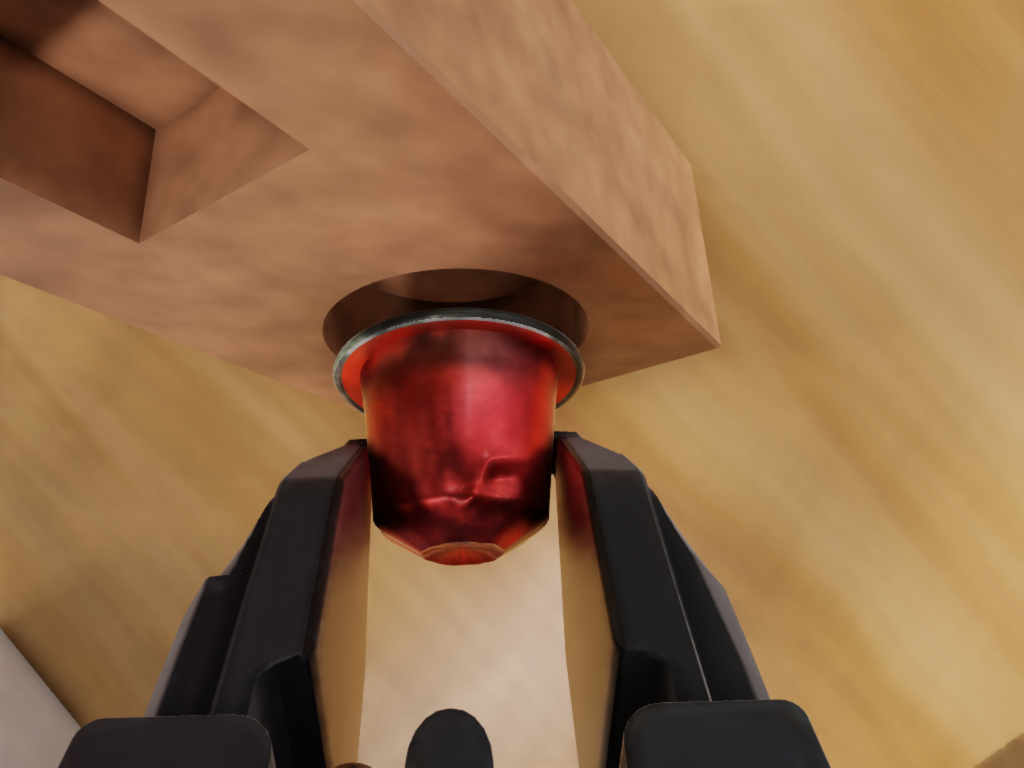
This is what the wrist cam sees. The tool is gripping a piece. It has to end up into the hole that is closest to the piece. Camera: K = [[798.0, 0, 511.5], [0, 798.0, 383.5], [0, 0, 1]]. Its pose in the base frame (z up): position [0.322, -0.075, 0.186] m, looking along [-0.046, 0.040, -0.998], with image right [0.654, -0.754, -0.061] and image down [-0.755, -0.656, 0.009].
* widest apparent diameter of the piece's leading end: 251 px
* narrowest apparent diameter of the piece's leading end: 122 px
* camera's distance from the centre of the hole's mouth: 11.9 cm
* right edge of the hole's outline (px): [587, 333]
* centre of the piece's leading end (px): [459, 373]
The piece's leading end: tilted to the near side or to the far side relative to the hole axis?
far side
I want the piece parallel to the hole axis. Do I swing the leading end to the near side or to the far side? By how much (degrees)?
near side, 5.6°
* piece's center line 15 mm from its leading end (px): [461, 466]
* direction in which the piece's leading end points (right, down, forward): [-0.05, -0.88, 0.47]
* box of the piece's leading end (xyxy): [333, 304, 583, 426]
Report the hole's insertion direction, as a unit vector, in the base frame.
[0.65, 0.66, -0.39]
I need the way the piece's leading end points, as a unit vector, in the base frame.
[0.61, 0.63, -0.47]
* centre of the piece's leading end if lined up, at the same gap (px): [458, 364]
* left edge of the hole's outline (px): [324, 339]
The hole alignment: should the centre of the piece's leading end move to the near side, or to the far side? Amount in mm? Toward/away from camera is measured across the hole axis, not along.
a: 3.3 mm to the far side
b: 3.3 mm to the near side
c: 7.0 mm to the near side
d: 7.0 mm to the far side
b
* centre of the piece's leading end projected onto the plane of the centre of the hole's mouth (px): [459, 346]
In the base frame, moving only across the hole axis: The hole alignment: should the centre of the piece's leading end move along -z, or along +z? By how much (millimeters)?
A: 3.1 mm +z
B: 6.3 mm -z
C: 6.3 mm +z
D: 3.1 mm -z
A
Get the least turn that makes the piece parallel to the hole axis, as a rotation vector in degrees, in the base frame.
[4, -4, 0]
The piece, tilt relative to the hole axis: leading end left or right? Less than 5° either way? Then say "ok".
ok
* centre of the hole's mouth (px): [457, 336]
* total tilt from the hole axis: 5.6°
